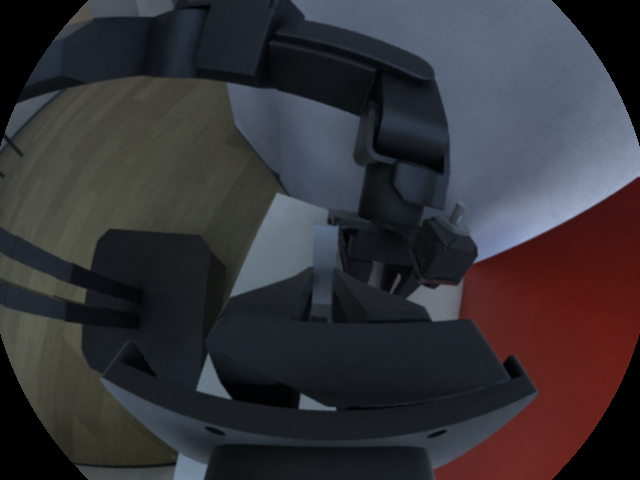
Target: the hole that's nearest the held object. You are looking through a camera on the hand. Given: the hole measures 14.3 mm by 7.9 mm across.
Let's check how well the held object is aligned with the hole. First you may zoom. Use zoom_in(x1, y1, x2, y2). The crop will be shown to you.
zoom_in(250, 210, 400, 360)
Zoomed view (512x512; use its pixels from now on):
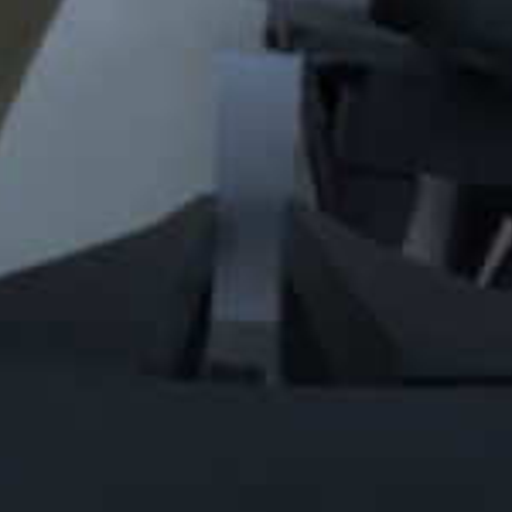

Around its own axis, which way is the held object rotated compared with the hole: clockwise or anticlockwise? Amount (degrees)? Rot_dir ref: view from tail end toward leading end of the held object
clockwise, 1°

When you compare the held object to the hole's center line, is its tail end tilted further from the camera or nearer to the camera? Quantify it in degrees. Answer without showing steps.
nearer, 12°

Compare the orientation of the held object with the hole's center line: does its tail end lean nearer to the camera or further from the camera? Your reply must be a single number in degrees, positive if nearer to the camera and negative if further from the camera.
12

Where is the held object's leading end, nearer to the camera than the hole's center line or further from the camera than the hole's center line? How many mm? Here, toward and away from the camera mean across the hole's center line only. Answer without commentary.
nearer, 4.2 mm

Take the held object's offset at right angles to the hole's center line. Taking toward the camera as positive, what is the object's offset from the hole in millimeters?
4.2 mm

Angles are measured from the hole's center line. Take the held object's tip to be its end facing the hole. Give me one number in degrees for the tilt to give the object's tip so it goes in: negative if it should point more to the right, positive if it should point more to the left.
+6°

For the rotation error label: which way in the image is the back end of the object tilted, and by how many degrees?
Left, 6°

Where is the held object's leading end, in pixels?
[243, 309]

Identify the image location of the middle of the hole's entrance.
[226, 373]

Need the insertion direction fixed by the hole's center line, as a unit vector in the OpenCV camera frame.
[-0.17, 0.97, 0.18]

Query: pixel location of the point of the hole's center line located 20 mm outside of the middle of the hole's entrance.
[244, 284]

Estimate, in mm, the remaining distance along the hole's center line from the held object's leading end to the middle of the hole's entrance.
16.7 mm

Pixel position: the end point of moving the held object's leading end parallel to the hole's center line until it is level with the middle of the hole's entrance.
[228, 384]

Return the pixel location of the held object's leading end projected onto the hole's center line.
[241, 299]

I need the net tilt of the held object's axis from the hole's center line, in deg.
13°
